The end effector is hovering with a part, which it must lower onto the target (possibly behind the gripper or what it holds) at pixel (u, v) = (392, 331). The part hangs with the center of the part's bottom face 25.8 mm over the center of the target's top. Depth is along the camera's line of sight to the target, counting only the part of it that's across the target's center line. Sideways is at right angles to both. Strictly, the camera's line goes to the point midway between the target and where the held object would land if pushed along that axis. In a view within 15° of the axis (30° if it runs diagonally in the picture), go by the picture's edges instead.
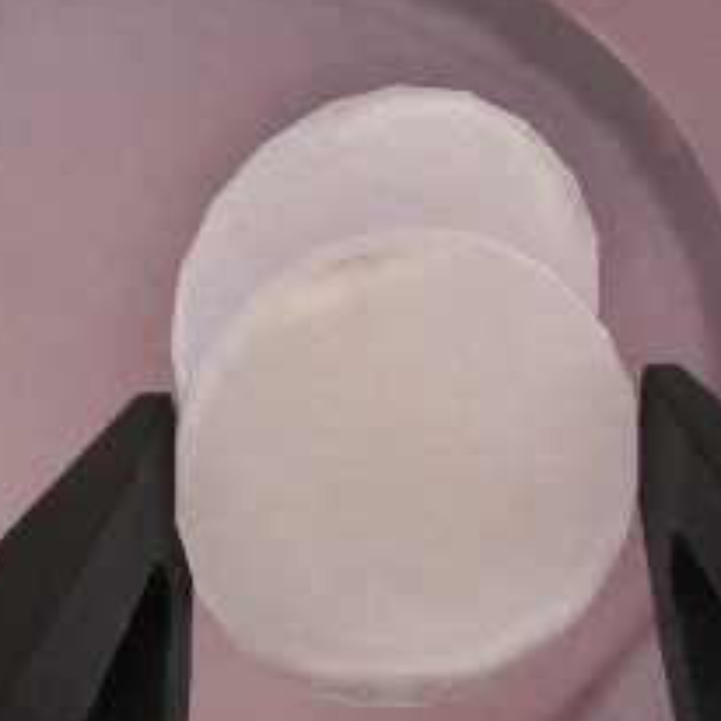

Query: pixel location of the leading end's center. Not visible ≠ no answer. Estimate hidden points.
[409, 473]
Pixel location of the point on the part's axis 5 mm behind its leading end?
[422, 499]
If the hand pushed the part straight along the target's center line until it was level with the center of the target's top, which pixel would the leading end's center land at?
[359, 359]
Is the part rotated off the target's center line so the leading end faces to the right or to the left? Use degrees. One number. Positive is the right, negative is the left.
-0.5
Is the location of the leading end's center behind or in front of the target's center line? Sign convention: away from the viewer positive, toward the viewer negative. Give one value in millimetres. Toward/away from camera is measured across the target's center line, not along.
+1.4
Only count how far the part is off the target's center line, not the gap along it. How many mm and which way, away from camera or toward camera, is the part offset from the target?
1.4 mm away from the camera.
